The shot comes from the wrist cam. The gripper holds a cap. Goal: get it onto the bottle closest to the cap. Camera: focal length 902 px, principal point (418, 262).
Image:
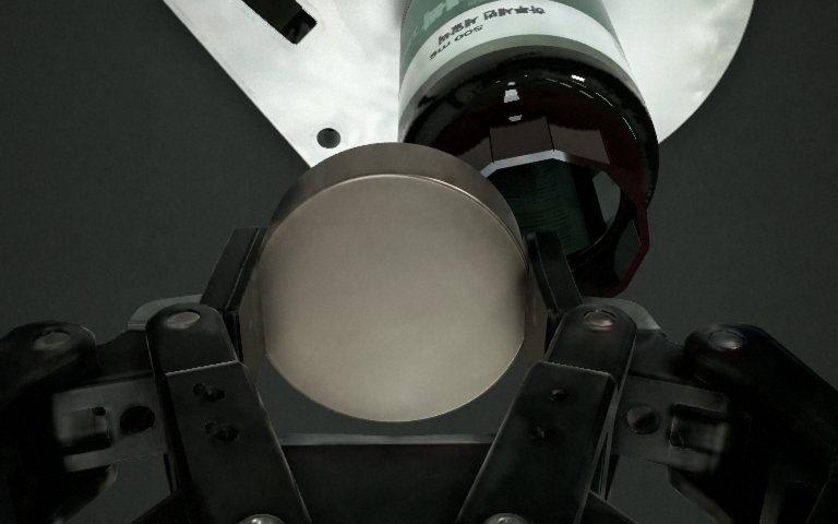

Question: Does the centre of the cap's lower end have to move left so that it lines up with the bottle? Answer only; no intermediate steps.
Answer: no
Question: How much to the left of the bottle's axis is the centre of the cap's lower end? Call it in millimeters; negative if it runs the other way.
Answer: +31.6
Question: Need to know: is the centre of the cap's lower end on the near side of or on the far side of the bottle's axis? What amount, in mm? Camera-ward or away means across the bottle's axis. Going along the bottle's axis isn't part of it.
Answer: near side, 5.0 mm
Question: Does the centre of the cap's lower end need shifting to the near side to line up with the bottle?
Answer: no
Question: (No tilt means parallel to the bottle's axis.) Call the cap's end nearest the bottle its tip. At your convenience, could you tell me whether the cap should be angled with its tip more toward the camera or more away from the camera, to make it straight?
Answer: Toward
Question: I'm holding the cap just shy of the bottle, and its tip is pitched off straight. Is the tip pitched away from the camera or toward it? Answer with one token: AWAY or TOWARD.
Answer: AWAY
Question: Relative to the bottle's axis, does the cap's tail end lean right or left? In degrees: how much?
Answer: right, 1 degree
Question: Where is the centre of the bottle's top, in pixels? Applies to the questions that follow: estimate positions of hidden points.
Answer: (540, 245)
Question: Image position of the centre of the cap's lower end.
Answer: (393, 266)
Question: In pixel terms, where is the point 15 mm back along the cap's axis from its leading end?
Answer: (392, 299)
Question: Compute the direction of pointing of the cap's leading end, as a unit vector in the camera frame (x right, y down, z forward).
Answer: [0.00, -0.43, 0.90]
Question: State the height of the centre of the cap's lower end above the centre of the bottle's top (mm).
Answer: 9.5 mm
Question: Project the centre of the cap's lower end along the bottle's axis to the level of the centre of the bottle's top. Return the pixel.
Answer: (394, 238)
